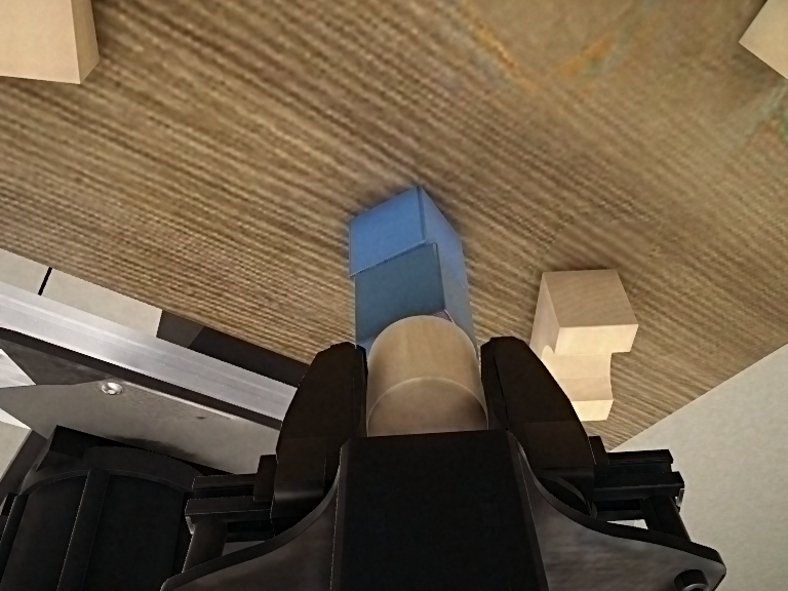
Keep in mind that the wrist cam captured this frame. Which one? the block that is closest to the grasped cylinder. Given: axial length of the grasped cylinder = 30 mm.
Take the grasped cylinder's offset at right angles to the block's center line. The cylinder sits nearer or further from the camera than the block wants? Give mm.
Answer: Nearer, 16 mm.
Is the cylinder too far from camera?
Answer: No
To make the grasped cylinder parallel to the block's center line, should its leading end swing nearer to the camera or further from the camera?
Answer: nearer
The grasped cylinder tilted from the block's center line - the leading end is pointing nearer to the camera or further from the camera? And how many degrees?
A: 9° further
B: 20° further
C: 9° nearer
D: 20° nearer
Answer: B
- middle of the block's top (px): (419, 355)
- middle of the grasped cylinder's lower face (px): (422, 362)
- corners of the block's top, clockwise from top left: (352, 344), (445, 310), (483, 365), (397, 395)
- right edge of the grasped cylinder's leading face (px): (476, 357)
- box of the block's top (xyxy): [352, 310, 483, 395]
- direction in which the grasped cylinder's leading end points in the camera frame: [-0.01, -0.45, 0.89]
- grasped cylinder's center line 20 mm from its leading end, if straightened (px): (428, 424)
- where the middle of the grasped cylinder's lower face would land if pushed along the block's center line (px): (418, 319)
